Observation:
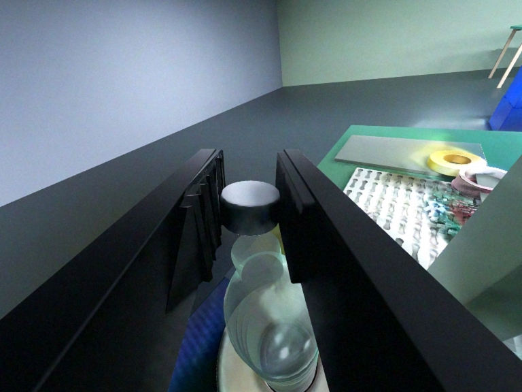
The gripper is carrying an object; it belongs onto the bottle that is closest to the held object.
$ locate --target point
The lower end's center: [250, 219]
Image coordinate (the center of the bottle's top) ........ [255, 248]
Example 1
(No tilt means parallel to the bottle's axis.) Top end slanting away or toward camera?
away
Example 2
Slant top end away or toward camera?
toward
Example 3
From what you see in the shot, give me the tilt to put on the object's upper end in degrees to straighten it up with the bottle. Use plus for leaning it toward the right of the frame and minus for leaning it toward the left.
-13°
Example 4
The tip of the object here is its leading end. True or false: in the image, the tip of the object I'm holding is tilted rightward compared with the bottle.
False
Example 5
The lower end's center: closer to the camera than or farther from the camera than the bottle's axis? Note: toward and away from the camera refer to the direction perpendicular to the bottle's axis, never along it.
farther
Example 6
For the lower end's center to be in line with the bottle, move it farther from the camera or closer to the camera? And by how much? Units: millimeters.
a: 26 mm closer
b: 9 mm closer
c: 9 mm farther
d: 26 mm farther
b
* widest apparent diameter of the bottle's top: 51 px
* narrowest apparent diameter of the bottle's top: 42 px
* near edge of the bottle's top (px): [261, 271]
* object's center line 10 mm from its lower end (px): [250, 199]
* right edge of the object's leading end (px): [277, 216]
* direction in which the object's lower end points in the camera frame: [-0.02, 0.89, 0.45]
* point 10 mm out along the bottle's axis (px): [250, 234]
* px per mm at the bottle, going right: 2.3
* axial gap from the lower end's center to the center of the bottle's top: 10 mm
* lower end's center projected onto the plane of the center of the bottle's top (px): [254, 233]
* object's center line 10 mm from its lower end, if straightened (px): [245, 202]
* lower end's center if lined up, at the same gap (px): [251, 234]
